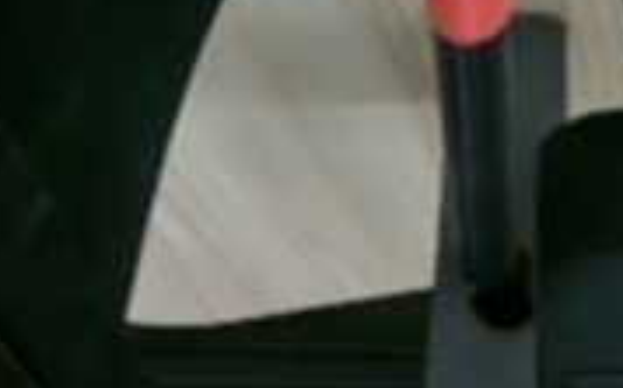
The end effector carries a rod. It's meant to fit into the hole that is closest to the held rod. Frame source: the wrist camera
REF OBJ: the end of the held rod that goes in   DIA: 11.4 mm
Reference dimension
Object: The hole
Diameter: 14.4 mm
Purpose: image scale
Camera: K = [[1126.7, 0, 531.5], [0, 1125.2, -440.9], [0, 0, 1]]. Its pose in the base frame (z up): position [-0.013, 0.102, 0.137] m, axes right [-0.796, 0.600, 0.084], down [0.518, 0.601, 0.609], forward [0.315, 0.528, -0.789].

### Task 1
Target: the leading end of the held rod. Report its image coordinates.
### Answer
(485,257)
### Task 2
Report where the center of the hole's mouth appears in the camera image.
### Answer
(506,285)
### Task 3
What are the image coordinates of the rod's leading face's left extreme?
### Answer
(455,253)
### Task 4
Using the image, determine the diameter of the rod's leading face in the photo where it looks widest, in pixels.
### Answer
66 px
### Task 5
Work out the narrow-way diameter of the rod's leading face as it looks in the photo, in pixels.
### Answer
60 px
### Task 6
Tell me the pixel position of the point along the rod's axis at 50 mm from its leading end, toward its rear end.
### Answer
(475,113)
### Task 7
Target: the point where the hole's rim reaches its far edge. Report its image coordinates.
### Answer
(511,243)
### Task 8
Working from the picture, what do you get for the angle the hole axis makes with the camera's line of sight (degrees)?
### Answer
20°
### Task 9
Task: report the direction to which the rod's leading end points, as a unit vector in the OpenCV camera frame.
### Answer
[0.01, 0.82, 0.57]
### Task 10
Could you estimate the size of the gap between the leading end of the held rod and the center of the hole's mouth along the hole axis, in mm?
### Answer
2.4 mm
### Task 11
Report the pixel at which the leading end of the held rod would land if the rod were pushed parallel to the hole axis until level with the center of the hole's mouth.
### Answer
(484,262)
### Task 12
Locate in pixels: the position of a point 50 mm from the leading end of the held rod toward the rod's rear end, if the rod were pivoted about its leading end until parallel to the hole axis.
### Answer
(500,126)
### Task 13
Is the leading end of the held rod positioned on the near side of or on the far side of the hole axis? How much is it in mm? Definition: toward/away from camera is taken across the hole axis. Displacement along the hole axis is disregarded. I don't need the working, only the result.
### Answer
far side, 3.2 mm
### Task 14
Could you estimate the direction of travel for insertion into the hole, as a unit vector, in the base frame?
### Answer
[0.66, 0.75, 0.00]
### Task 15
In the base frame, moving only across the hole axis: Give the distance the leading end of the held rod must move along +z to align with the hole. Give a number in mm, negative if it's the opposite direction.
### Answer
4.0
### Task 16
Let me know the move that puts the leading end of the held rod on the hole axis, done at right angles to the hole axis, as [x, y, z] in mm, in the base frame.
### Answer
[-2.8, 2.5, 4.0]
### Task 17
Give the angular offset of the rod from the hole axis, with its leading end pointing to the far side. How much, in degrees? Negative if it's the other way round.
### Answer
-2
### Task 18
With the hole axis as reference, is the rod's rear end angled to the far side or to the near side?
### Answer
far side
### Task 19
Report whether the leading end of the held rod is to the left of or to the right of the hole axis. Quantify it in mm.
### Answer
left, 4.5 mm
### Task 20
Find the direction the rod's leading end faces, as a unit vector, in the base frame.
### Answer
[0.60, 0.80, 0.05]
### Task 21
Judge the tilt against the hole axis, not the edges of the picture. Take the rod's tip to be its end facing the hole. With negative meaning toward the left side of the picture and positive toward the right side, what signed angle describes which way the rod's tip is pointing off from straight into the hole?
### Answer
+5°
